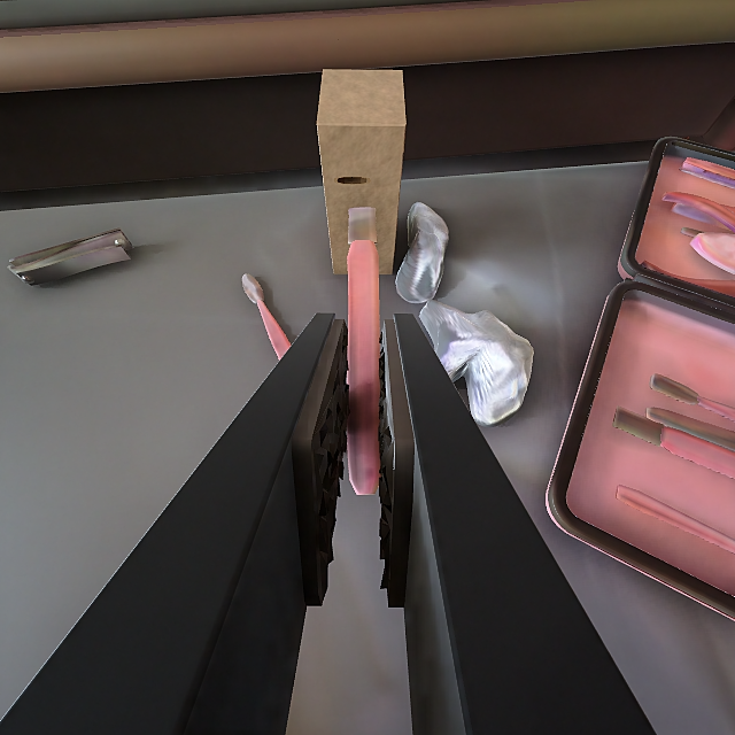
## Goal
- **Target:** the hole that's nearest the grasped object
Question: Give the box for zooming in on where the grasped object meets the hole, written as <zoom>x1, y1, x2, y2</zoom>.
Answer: <zoom>310, 160, 450, 300</zoom>
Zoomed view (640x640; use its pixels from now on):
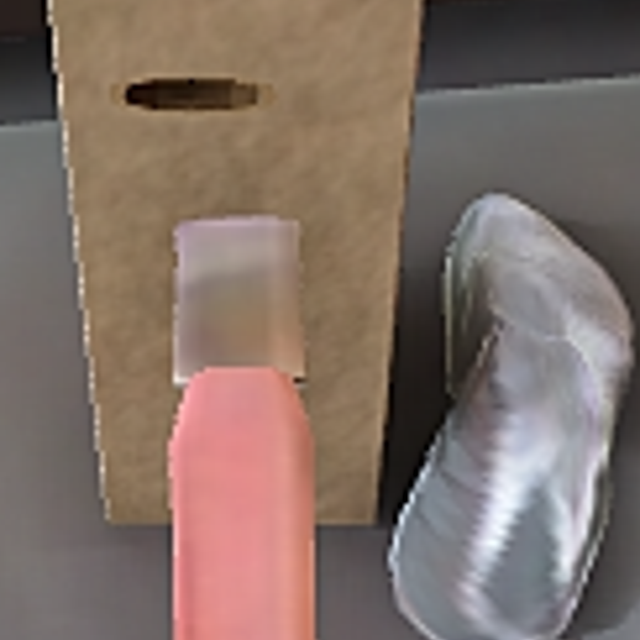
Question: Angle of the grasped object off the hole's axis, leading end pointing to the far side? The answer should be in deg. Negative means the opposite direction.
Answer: 0
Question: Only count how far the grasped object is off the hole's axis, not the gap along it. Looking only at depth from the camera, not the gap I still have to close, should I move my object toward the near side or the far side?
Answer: Toward the near side.
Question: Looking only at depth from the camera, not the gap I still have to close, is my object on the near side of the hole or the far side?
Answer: It's on the far side.
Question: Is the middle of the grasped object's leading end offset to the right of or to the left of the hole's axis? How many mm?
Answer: 3 mm right
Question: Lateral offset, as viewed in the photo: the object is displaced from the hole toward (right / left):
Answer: Right
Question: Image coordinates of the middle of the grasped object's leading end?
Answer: (238, 226)
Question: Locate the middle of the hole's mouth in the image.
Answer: (192, 95)
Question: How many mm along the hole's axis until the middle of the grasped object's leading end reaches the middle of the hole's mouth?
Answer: 11 mm
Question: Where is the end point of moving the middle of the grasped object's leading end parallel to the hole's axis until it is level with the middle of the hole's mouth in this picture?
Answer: (239, 116)
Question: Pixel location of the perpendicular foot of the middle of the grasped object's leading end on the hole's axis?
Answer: (188, 205)
